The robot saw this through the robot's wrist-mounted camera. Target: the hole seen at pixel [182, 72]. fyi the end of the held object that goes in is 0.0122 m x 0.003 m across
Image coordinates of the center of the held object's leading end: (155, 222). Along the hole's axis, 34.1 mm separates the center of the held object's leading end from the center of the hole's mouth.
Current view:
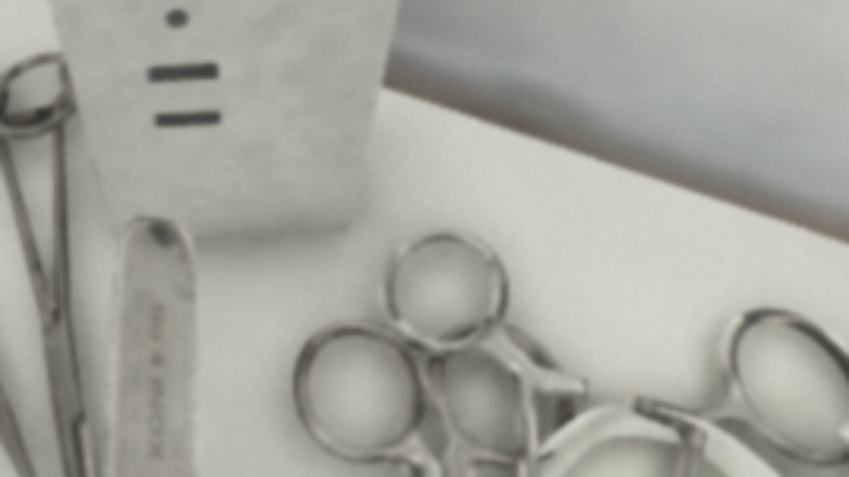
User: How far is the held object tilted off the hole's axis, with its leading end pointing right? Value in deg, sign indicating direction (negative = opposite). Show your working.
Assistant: Leading end at (155, 222)
30 mm back along its center line: (152, 402)
If it were straight, that would be at (148, 409)
The difference has a component of 3.4 px right
At about 7.5 px/mm, that's 3.4 / 7.5 = 0.5 mm
Its rear end leans asin(0.5 / 30) = 1° that way, so its leading end points left
Answer: -1

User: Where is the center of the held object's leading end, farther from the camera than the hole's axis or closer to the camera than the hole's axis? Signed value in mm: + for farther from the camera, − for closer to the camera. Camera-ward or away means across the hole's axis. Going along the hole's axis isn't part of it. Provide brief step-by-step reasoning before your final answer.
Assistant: Leading end at (155, 222), hole at (182, 72)
Gap along the axis ≈ 34.1 mm
Pushed straight in, it lands at (161, 62)
Its miss has a component of 10.1 px closer to the camera
Scale that way ≈ 3.96 px/mm
Offset = 10.1 / 3.96 = 2.6 mm
Answer: -2.6

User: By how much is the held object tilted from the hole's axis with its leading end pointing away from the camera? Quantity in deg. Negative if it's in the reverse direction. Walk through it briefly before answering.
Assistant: If it were straight, the held object would be seen about 57° from end-on
It's seen about 53° from end-on
Its rear end leans 57 - 53 = 4° closer to the camera, so its leading end points farther from the camera
Answer: 4

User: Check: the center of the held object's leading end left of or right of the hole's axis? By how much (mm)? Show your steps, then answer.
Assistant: Leading end at (155, 222), hole at (182, 72)
Gap along the axis ≈ 34.1 mm
Pushed straight in, it lands at (161, 62)
Its miss has a component of 20.9 px left
Scale that way ≈ 5.55 px/mm
Offset = 20.9 / 5.55 = 3.8 mm
Answer: left, 3.8 mm

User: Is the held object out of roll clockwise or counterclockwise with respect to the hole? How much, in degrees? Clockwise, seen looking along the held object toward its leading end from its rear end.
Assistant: clockwise, 18°
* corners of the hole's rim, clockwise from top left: (145, 67), (218, 62), (219, 78), (147, 82)
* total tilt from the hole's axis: 5°
